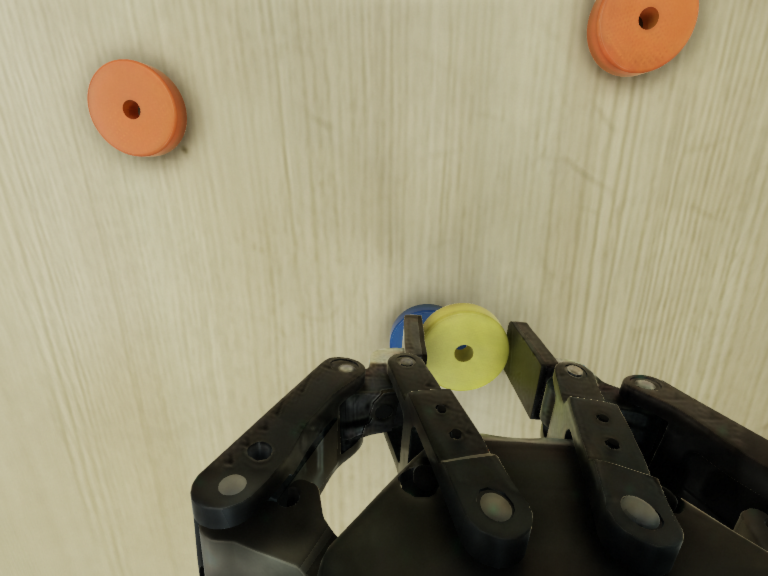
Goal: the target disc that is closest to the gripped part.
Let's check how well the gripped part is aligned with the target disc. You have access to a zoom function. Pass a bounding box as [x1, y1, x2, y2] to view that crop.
[370, 240, 570, 440]
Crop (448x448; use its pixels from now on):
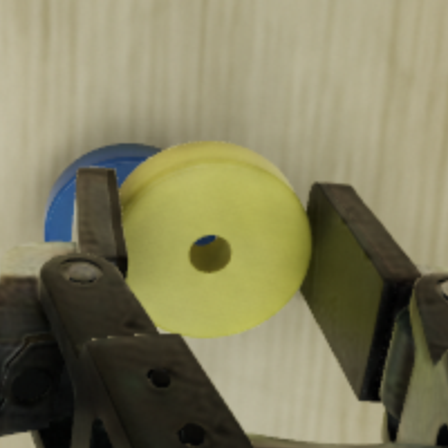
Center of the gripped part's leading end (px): (201, 227)
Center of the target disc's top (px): (130, 237)
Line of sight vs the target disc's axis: 27 deg
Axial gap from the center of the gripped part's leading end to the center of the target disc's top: 20.0 mm
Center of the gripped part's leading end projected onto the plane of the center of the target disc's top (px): (187, 185)
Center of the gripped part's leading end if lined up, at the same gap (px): (138, 284)
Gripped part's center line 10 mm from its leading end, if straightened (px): (210, 252)

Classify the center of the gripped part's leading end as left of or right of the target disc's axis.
Right

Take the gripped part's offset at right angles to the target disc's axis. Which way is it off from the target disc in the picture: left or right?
Right

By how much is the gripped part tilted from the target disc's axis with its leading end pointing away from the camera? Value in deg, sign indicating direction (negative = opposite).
-2

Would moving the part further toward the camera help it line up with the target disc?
No

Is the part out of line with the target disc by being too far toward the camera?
Yes
